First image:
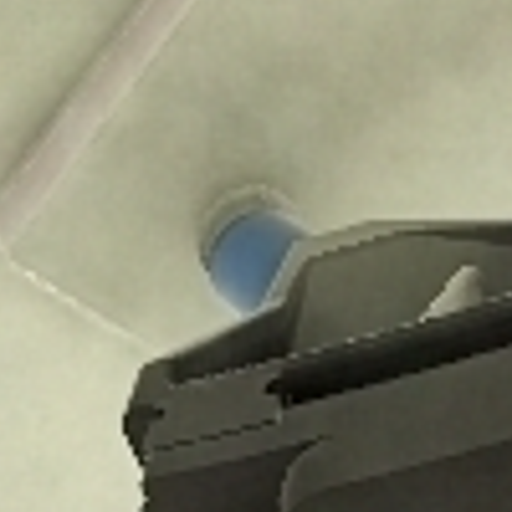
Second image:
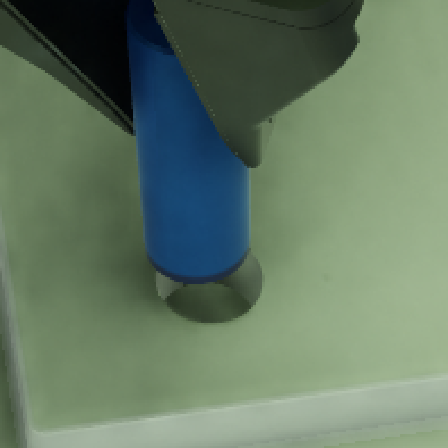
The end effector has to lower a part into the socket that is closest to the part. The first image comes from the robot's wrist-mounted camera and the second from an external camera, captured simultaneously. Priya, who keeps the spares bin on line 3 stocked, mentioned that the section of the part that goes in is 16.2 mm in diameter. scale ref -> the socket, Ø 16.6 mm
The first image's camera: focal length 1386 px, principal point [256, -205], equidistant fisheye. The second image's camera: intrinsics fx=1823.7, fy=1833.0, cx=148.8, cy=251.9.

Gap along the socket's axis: 11.5 mm
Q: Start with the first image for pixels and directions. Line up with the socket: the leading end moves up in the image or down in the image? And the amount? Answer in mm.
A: 0.5 mm down
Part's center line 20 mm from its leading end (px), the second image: [192, 156]
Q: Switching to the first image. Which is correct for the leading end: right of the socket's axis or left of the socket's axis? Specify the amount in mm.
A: 2.9 mm left
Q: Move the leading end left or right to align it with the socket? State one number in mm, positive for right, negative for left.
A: 2.9
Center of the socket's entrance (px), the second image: [209, 277]
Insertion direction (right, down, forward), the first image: [-0.37, -0.03, 0.93]
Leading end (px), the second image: [197, 244]
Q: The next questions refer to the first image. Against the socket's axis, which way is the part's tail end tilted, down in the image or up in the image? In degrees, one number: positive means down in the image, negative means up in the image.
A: -4.7
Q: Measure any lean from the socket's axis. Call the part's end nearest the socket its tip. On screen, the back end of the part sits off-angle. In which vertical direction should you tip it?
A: Down
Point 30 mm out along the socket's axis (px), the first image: [328, 305]
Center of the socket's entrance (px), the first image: [249, 237]
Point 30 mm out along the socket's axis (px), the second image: [217, 158]
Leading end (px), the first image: [259, 261]
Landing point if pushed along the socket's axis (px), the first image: [231, 236]
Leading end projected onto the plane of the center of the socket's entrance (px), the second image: [195, 287]
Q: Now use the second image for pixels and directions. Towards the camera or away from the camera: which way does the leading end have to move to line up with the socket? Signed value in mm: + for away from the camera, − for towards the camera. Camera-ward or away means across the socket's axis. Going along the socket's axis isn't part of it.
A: 2.0
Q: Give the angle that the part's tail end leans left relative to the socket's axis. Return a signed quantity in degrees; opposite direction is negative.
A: 4.0
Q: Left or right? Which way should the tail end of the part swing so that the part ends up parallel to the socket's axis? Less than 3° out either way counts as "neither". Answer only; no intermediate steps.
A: Right
